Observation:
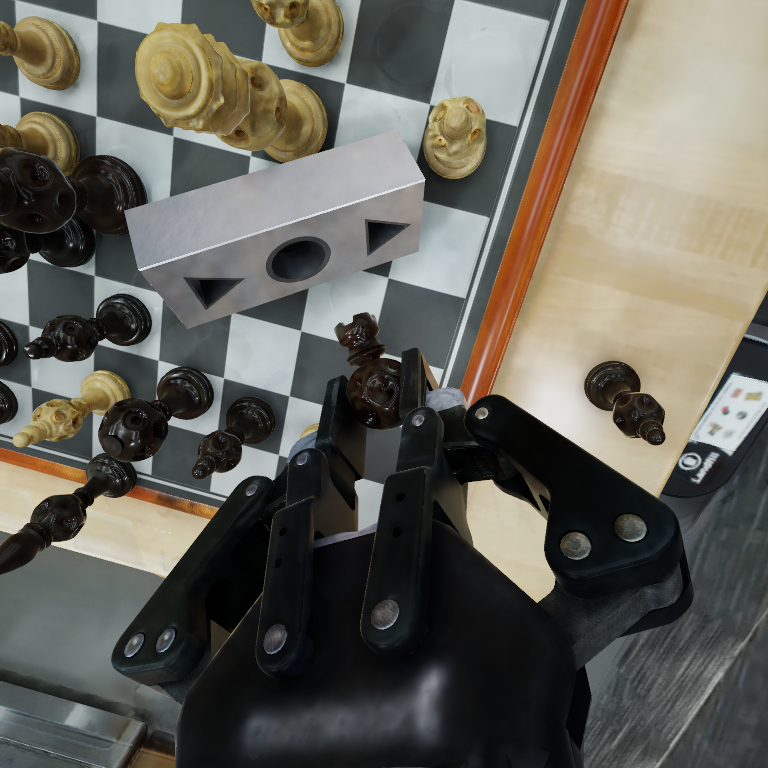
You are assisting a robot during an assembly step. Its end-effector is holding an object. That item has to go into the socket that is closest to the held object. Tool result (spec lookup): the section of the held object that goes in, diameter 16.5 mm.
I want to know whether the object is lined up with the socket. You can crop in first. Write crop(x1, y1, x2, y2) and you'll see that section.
crop(180, 130, 510, 460)
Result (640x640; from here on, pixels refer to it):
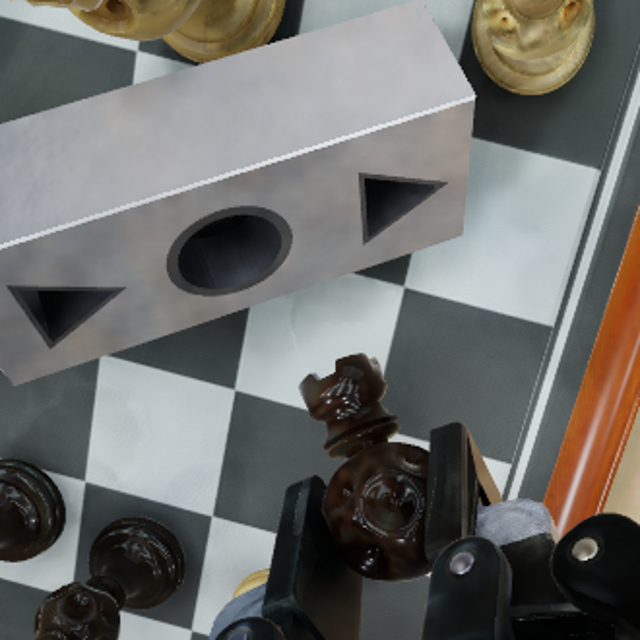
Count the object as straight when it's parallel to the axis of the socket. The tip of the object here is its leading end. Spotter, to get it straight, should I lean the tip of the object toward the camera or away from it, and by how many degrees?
Away from the camera, 12°
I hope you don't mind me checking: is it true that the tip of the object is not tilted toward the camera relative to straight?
No
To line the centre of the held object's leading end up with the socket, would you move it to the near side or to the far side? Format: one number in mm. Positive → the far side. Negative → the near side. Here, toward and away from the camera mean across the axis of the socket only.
-2.6
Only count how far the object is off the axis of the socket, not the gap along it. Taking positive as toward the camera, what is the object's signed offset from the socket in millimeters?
-2.6 mm
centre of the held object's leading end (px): x=336, y=370
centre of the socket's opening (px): x=230, y=253
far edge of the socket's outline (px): x=244, y=283
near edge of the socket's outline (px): x=215, y=220
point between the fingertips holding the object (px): x=394, y=488
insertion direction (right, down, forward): [-0.37, -0.86, 0.35]
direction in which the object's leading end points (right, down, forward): [-0.37, -0.92, 0.15]
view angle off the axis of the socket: 52°
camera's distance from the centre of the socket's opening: 19.8 cm
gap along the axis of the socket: 33.1 mm
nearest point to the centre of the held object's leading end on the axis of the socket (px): x=282, y=385
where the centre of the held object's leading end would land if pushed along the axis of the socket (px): x=282, y=241
